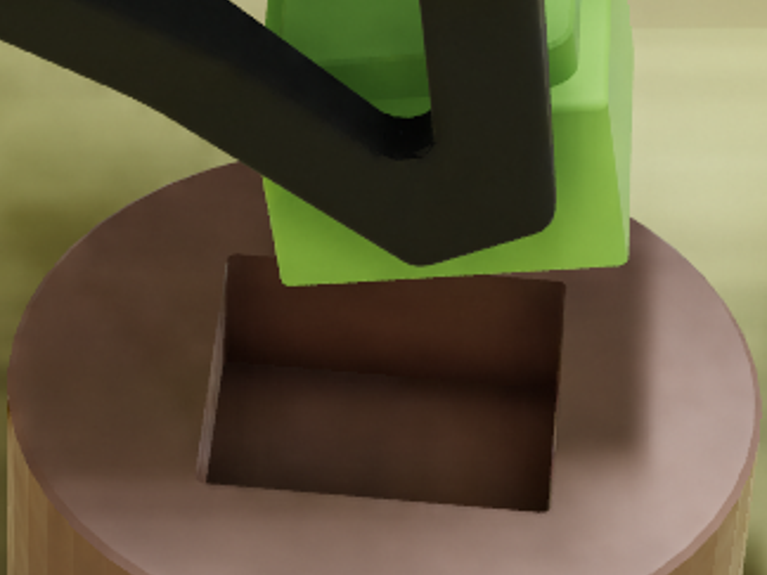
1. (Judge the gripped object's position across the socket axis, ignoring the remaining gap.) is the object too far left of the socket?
no
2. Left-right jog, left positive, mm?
6 mm
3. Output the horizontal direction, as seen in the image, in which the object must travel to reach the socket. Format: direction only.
left
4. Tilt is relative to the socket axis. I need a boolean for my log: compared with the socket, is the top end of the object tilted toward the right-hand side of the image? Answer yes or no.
no
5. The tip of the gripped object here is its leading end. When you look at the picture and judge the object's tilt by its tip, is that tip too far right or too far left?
The tip is too far right.
